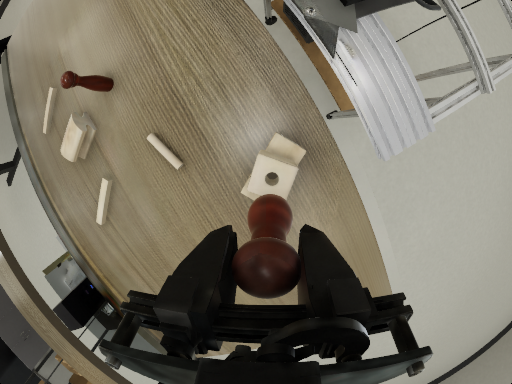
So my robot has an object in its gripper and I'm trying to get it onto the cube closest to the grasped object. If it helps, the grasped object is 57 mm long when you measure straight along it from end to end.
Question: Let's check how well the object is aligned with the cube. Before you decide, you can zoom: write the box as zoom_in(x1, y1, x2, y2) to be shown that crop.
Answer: zoom_in(160, 140, 380, 360)
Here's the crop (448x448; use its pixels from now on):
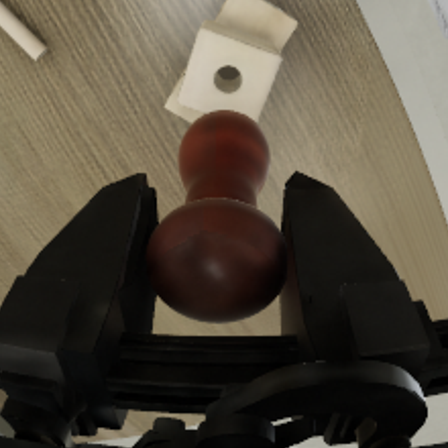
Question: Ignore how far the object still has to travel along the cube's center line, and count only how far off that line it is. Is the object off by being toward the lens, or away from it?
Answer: Away from the lens, 10.9 mm.
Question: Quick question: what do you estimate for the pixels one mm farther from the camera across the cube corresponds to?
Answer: 2.8
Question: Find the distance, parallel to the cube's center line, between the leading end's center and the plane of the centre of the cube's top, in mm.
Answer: Hard to tell from nearly end-on: about 20 to 37 mm. A look from the side would settle it.
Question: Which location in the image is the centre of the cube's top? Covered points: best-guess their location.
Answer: (228, 80)
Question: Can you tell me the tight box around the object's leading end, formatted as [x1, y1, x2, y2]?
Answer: [182, 108, 267, 182]
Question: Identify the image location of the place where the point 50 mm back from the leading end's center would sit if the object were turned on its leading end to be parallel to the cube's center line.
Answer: (217, 252)
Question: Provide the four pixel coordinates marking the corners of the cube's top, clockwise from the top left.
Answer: (199, 26), (284, 57), (254, 131), (173, 103)
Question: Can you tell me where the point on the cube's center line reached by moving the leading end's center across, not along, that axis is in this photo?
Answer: (226, 110)
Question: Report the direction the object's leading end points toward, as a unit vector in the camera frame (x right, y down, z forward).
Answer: [0.09, -0.40, 0.91]
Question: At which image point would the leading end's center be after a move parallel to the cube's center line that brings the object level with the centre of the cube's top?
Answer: (227, 110)
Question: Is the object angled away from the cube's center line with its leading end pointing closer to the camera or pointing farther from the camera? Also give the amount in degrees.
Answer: closer, 6 degrees
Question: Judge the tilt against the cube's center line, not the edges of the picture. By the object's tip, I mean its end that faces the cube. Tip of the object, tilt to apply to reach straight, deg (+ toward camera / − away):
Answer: -6°
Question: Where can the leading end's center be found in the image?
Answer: (224, 147)
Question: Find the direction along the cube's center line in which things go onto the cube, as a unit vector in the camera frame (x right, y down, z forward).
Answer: [0.09, -0.30, 0.95]
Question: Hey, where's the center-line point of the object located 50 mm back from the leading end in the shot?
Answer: (216, 274)
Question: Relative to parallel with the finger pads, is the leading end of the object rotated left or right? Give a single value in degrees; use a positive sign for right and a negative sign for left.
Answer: 2
